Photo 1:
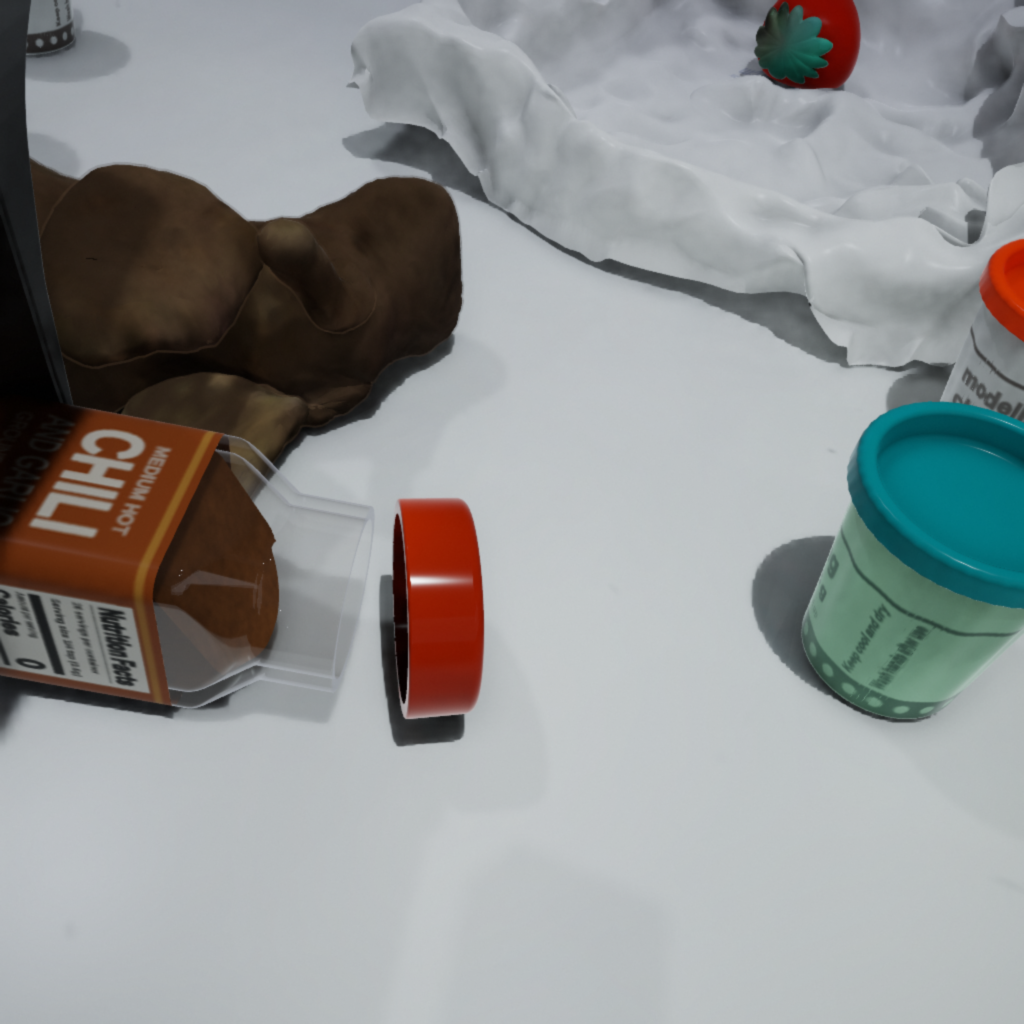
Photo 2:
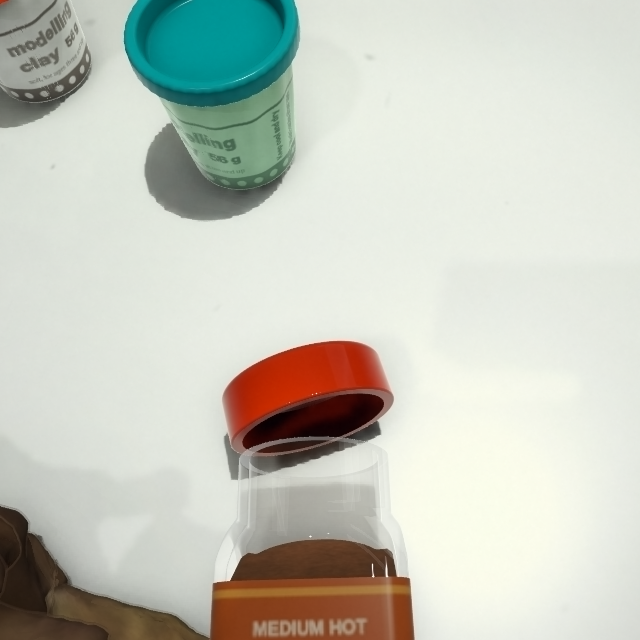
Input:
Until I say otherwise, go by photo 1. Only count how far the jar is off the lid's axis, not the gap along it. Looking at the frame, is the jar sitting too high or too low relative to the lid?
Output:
Too high
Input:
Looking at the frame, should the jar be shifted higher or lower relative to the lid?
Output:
Lower
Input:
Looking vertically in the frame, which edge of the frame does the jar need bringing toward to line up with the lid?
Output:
The bottom edge
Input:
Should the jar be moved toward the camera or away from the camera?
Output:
toward the camera
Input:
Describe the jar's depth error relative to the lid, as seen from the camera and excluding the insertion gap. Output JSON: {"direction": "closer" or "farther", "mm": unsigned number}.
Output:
{"direction": "farther", "mm": 1}
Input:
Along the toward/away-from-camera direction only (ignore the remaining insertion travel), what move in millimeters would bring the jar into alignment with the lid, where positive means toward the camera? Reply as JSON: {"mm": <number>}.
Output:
{"mm": 1}
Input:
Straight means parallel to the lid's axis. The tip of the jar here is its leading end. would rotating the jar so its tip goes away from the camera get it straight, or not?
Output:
yes
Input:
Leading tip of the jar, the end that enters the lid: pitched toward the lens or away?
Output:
Toward the lens
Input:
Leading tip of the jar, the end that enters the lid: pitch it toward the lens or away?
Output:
Away
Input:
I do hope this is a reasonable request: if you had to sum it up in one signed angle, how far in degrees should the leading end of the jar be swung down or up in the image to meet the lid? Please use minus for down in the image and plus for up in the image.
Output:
+13°
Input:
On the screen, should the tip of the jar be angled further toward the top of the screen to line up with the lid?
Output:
Yes
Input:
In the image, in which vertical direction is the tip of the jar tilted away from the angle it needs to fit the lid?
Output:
Down
